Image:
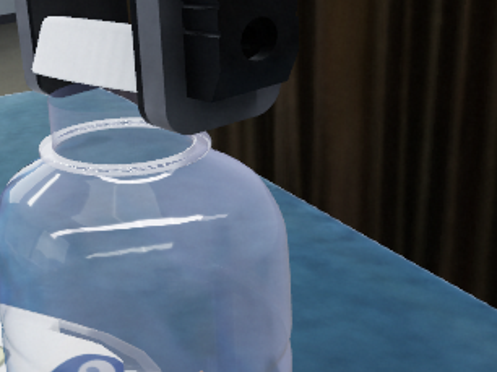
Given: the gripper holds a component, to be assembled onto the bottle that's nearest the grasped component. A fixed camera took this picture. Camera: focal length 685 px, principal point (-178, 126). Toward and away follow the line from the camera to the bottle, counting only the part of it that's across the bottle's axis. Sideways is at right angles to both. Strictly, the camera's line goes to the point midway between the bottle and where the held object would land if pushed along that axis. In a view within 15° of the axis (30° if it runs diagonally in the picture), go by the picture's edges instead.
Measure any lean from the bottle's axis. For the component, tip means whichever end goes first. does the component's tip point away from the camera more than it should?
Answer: no
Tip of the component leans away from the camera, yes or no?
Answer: No
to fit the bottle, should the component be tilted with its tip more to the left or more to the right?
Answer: right
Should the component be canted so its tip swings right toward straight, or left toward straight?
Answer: Right
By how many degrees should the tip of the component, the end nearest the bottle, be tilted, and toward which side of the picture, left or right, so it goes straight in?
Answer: 15° to the right
